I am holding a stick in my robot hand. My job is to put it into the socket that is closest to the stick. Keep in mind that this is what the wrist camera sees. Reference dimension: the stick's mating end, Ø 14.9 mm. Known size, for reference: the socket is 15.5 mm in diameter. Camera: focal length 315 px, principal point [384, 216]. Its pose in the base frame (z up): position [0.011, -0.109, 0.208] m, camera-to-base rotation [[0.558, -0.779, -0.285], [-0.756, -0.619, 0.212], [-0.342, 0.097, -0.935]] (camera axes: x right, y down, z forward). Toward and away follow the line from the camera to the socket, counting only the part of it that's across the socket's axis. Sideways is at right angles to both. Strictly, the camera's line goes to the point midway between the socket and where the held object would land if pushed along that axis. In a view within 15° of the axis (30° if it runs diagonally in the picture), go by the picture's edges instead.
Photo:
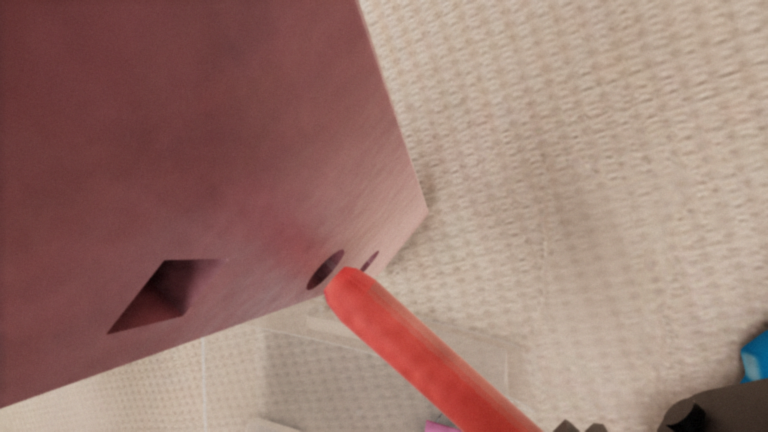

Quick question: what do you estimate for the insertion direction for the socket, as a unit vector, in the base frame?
[0.00, 1.00, 0.00]
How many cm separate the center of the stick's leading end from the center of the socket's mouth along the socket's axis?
0.4 cm
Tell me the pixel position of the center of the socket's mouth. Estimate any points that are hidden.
[326, 269]
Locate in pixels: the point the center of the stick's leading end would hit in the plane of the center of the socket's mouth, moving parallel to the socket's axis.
[323, 268]
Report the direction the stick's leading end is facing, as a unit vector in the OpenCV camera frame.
[-0.74, -0.66, 0.10]
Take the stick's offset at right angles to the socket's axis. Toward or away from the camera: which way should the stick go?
Away from the camera
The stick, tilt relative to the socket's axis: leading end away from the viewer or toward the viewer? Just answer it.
Toward
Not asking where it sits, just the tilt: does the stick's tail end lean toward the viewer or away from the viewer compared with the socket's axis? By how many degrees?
6.9 degrees away
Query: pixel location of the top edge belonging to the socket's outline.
[344, 250]
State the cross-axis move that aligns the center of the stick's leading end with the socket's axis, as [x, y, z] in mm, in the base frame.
[-1.7, 0.0, -3.1]
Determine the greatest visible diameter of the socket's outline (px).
54
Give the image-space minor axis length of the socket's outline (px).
12
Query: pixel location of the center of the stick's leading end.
[334, 278]
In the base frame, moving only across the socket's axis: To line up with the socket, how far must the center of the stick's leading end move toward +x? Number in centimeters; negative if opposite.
-0.2
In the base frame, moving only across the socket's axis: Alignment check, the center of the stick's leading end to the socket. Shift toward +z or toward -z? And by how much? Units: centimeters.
0.3 cm -z
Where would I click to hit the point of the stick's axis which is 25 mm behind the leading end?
[400, 339]
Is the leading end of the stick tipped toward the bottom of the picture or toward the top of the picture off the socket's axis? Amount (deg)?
0.6 degrees up
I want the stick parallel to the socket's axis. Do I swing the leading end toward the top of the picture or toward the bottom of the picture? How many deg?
0.6 degrees down
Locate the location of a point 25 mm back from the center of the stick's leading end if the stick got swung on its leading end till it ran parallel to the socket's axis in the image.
[402, 340]
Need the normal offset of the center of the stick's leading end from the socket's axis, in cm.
0.4
